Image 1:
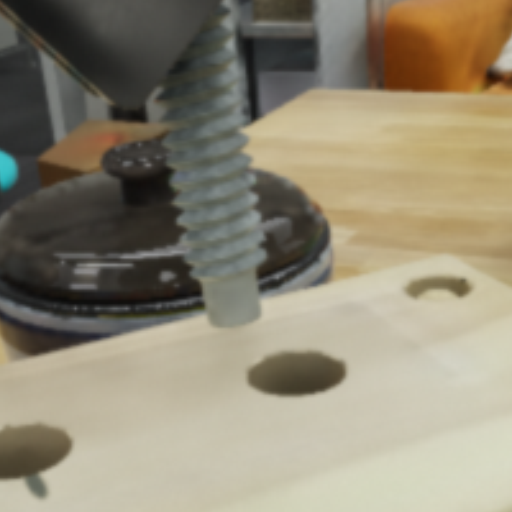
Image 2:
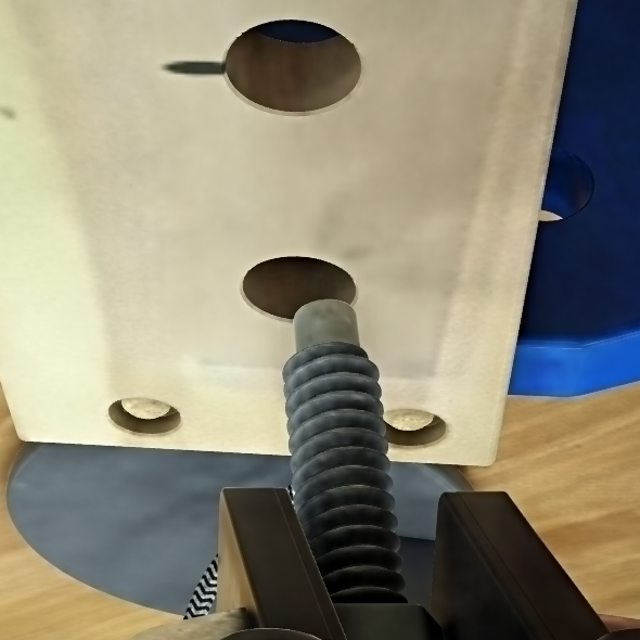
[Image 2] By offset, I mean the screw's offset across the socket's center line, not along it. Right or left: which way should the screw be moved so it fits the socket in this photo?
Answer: left

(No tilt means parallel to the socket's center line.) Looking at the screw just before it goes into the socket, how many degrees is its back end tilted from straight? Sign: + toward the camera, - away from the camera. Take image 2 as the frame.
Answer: +2°

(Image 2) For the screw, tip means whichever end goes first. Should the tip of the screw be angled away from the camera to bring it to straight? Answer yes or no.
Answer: no

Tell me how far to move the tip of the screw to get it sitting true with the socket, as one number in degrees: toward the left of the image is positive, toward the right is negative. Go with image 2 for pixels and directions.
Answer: -8°

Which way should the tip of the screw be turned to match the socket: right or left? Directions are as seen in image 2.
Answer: Right

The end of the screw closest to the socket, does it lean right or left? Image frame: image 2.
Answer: It leans left.

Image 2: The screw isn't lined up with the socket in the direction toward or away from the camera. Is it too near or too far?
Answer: Too near

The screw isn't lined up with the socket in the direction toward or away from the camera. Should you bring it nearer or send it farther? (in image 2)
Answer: Farther
